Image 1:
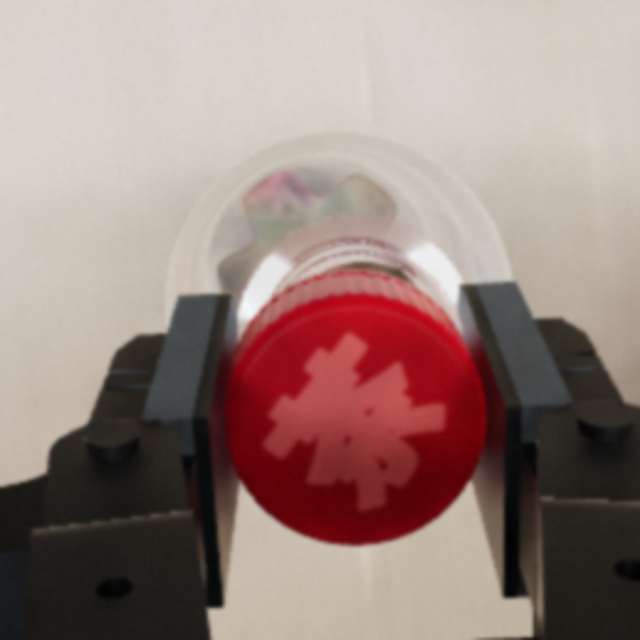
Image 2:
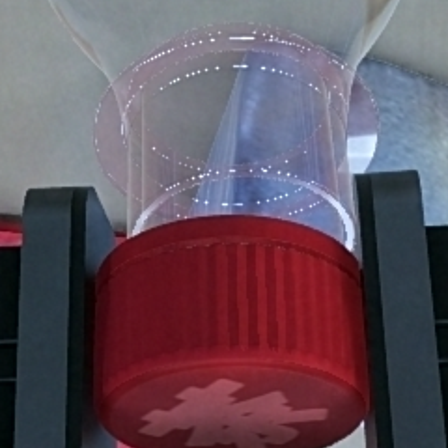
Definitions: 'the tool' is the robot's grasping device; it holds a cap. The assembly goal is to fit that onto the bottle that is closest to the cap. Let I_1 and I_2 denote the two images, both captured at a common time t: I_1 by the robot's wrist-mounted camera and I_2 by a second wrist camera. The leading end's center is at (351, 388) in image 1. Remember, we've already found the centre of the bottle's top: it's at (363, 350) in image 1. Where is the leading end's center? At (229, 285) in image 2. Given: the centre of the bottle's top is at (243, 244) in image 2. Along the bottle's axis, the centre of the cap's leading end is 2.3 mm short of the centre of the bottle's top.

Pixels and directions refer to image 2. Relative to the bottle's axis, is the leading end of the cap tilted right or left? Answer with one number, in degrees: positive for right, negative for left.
1
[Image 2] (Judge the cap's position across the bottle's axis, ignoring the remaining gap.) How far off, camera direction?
4.3 mm too far from the camera.
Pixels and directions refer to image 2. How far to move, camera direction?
4.3 mm toward the camera.
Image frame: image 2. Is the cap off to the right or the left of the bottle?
It's off to the left.
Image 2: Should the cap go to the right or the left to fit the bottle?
It should go to the right.
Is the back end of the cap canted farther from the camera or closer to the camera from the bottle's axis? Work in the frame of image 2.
farther
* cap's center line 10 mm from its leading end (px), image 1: (353, 411)
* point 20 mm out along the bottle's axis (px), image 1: (374, 374)
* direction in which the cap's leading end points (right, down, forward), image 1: [0.01, -0.19, 0.98]
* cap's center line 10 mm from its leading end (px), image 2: (231, 367)
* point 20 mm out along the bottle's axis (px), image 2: (251, 405)
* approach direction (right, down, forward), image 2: [-0.05, -0.83, 0.56]
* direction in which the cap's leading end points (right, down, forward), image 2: [-0.03, -0.88, 0.47]
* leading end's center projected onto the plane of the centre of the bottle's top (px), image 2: (229, 268)
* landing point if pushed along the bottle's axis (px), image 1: (350, 385)
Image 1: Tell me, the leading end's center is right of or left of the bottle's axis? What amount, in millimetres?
1.6 mm left
